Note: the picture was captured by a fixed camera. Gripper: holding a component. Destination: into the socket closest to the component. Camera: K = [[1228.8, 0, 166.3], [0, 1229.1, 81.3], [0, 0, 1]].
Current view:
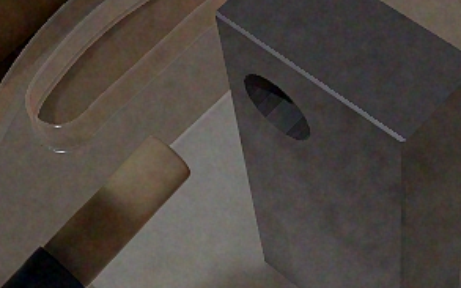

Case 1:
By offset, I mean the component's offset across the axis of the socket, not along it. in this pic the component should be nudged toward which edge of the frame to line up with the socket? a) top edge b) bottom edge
b
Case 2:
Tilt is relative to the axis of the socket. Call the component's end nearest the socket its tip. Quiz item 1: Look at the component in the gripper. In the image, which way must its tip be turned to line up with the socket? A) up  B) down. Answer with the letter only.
B
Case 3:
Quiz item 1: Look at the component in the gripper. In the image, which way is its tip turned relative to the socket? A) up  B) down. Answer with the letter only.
A
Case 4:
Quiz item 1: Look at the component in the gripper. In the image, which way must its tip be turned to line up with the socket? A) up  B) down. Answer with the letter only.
B
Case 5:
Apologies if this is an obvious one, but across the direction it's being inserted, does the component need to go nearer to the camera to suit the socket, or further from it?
nearer
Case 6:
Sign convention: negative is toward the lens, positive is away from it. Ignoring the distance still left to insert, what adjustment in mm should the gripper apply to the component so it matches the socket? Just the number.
-2.7
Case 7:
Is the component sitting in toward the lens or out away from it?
out
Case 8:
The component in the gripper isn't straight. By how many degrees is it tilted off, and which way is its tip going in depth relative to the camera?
7°, tip toward the camera
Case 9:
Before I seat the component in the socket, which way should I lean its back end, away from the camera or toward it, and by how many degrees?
Toward the camera, by 7 degrees.
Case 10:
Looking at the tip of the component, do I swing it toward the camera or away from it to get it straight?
Away
